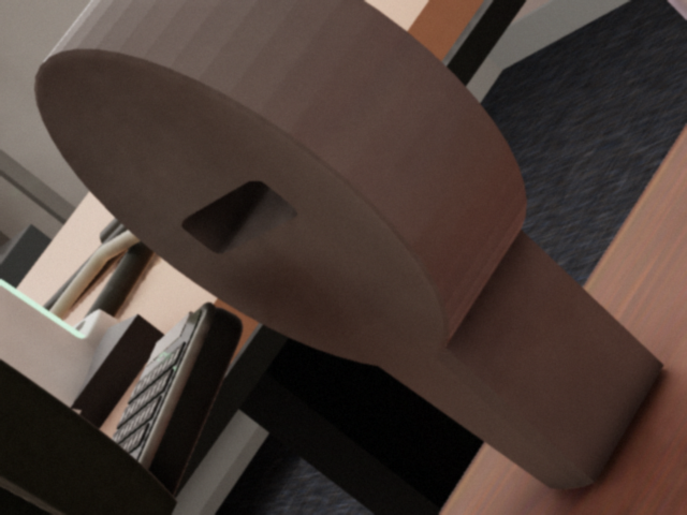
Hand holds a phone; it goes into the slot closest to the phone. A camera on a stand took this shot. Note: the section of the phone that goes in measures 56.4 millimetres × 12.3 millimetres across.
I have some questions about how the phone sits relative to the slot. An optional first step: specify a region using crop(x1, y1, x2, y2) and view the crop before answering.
crop(40, 140, 410, 510)
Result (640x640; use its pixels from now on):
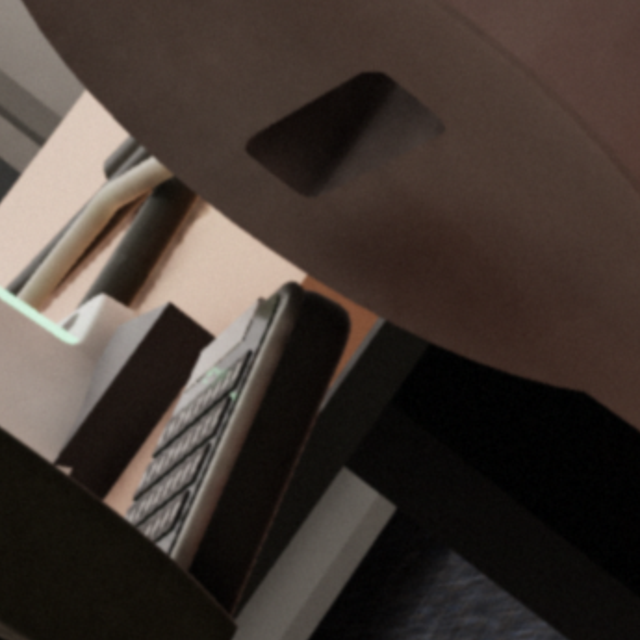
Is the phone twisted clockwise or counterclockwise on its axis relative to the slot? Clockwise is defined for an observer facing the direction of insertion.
counterclockwise
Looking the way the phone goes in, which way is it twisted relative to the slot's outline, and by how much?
Counterclockwise, 6°
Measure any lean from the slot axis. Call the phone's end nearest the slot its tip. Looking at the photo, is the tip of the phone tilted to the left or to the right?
To the left.
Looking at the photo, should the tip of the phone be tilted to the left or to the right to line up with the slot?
To the right.
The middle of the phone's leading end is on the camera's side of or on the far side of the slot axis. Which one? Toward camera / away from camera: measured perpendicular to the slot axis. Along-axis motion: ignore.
far side
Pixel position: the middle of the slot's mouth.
(339, 137)
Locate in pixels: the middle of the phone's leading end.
(276, 328)
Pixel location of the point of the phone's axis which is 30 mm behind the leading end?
(198, 511)
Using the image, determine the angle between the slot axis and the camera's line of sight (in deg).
69°
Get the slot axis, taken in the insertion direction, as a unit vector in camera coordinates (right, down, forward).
[0.52, -0.77, 0.37]
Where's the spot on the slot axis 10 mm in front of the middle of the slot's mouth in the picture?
(300, 192)
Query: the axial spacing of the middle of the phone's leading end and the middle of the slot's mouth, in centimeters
1.85 cm
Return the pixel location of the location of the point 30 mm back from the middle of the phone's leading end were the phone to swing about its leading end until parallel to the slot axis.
(160, 493)
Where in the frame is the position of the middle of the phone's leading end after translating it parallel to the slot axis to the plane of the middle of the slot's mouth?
(345, 229)
